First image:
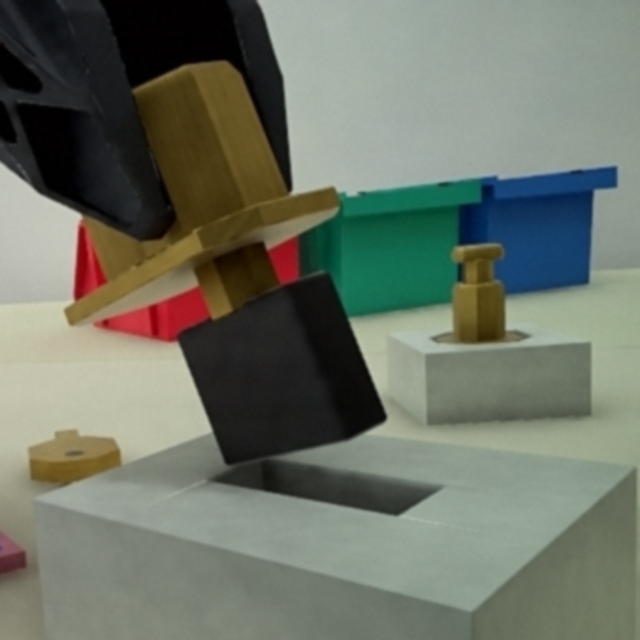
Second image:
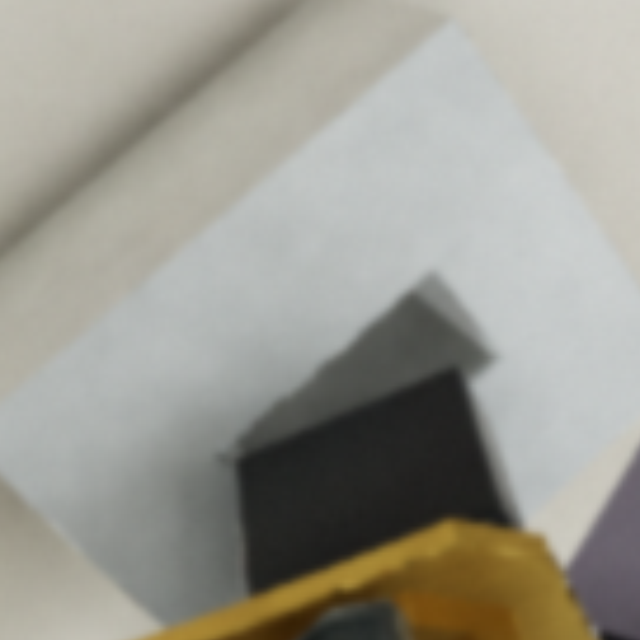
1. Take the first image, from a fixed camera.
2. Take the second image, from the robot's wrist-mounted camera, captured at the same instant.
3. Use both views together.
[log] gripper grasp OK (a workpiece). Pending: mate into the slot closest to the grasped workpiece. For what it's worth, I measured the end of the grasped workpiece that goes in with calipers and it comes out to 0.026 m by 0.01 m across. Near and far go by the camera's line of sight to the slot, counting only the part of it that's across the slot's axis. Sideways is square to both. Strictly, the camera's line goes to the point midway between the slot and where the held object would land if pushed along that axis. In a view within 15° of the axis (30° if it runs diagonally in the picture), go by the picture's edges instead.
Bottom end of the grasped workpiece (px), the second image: [361, 439]
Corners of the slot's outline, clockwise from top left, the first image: [208, 480], [260, 457], [443, 485], [396, 514]
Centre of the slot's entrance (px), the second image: [363, 405]
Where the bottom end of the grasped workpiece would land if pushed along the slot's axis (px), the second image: [343, 420]
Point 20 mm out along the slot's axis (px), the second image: [440, 485]
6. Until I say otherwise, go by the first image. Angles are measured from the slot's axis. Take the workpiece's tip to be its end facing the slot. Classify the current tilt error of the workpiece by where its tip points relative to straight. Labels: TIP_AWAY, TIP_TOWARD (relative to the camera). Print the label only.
TIP_TOWARD
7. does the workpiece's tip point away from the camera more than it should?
no
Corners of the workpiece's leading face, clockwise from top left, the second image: [228, 454], [457, 357], [492, 422], [270, 514]
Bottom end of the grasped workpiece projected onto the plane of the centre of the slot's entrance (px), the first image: [304, 479]
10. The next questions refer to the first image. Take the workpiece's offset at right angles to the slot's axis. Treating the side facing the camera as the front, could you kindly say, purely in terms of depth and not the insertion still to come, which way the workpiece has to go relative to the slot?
Toward the front
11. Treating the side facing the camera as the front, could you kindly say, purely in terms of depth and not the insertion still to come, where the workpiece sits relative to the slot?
Behind it
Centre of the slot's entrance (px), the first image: [319, 482]
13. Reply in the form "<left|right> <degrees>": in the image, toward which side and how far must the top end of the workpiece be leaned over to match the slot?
right 18
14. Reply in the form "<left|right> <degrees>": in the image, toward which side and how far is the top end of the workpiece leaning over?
left 18
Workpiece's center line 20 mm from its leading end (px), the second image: [387, 573]
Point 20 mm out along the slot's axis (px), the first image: [313, 348]
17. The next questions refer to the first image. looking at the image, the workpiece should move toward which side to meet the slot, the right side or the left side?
the right side
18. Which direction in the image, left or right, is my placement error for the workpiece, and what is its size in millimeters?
Left, 2 mm
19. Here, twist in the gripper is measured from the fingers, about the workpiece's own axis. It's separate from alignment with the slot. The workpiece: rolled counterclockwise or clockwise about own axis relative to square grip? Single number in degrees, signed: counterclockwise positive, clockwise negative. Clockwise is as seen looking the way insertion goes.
-1
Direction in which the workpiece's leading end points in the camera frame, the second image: [-0.08, -0.42, 0.90]
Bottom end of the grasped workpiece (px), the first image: [302, 446]
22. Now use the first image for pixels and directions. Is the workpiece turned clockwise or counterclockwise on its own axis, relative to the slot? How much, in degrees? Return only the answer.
Clockwise, 9 degrees
